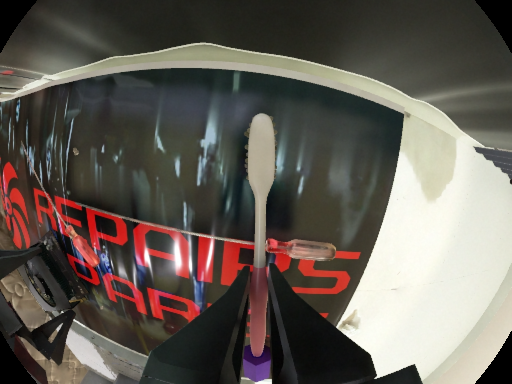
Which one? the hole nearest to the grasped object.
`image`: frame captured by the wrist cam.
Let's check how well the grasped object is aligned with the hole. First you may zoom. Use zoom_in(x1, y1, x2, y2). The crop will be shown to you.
zoom_in(210, 284, 310, 384)
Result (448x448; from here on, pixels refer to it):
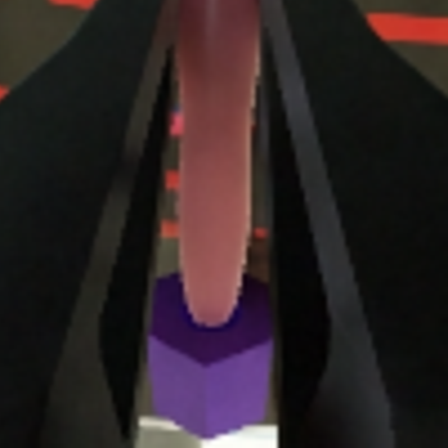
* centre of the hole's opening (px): [211, 310]
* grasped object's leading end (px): [210, 321]
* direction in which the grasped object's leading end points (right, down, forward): [-0.01, 0.95, 0.31]
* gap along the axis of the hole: 1.3 mm
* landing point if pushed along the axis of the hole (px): [210, 324]
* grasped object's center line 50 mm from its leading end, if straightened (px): [209, 176]

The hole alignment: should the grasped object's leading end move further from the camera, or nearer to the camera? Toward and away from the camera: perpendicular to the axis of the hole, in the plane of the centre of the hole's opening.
further

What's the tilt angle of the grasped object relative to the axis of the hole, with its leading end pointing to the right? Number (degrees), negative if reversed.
-1

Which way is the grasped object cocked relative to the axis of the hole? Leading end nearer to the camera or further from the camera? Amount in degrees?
further, 5°
